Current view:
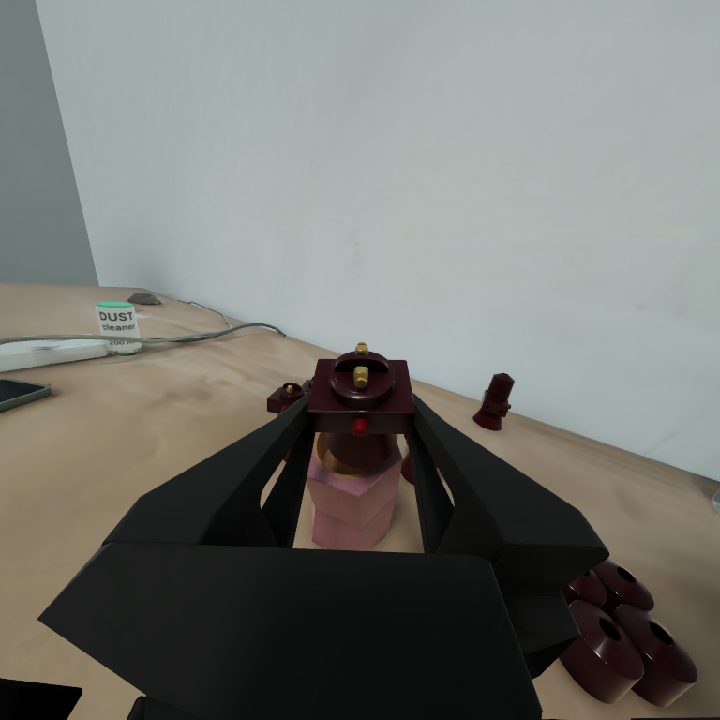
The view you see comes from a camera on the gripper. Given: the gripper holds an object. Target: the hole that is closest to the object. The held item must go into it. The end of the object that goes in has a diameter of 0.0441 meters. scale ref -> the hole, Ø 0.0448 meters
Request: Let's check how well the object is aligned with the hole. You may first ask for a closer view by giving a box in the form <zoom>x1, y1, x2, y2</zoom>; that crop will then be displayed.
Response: <zoom>240, 290, 510, 560</zoom>
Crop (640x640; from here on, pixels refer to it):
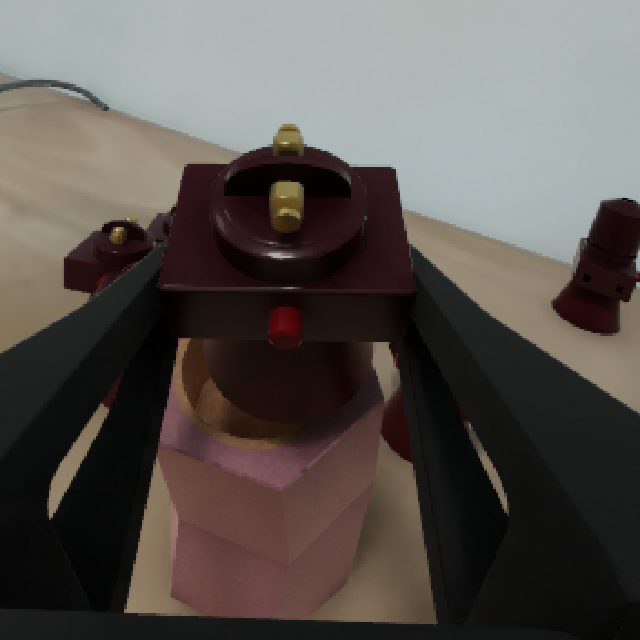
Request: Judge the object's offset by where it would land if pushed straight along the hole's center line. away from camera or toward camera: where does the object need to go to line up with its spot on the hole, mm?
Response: away from camera, 3.6 mm
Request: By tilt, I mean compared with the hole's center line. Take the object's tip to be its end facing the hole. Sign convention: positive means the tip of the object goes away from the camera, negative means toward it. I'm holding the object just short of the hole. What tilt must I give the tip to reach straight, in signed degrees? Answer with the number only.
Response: -8
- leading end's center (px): (288, 337)
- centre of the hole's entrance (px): (262, 359)
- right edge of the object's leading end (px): (372, 330)
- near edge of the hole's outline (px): (266, 439)
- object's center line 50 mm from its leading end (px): (287, 210)
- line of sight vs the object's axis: 29 degrees
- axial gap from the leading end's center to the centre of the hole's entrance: 14.0 mm
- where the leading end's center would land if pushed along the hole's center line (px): (290, 368)
